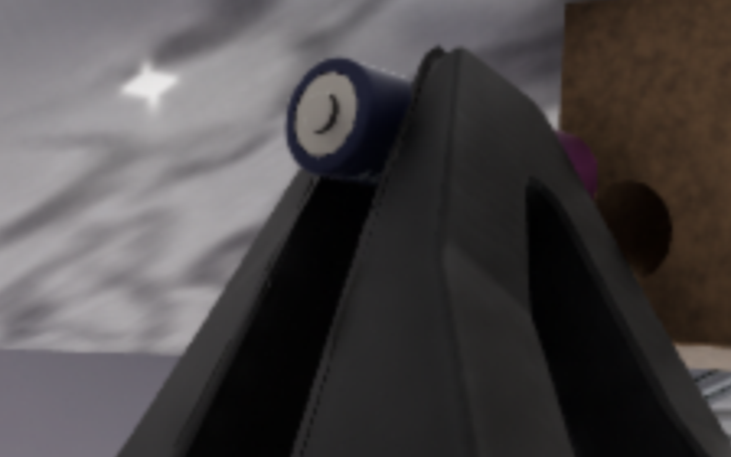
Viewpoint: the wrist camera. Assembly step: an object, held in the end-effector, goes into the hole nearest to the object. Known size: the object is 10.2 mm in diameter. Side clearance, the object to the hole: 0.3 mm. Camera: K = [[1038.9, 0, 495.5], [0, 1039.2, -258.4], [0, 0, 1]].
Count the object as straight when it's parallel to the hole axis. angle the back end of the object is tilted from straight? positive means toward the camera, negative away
-2.5°

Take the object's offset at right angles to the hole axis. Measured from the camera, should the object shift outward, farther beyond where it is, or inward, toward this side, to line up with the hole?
Inward

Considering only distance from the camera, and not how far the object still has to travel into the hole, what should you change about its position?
Move it closer to the camera

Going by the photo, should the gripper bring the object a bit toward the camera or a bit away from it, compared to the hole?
A bit toward the camera, 9 mm.

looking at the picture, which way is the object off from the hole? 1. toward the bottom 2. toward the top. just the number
2

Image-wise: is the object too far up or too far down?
Too far up

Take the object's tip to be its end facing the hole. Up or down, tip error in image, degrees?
Up 6.7°

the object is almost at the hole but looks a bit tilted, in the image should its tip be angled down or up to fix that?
its tip should be angled down.

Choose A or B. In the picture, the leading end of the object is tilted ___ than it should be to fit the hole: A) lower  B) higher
B
